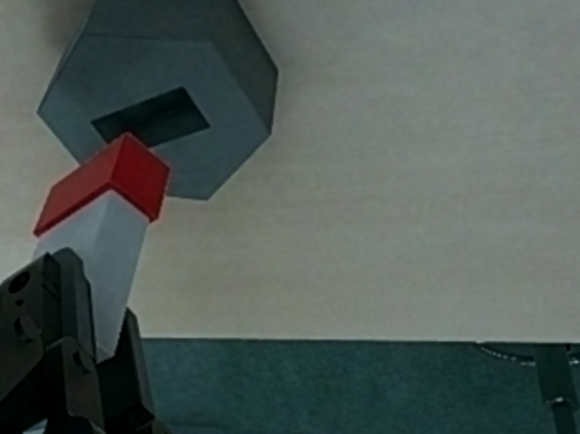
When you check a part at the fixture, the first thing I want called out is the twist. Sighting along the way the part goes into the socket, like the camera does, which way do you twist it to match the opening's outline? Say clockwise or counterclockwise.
clockwise
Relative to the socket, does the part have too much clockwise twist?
No.
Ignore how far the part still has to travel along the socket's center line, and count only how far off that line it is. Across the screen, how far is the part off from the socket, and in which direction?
7.4 mm to the left
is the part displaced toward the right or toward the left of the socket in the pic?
toward the left
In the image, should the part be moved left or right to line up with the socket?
Right
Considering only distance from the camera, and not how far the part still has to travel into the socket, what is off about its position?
It is too close to the camera
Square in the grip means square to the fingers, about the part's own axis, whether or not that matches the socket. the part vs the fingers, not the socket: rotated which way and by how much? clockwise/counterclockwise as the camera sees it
counterclockwise, 12.2°
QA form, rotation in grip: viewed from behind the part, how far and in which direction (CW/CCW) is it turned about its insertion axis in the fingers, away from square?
12.2° CCW
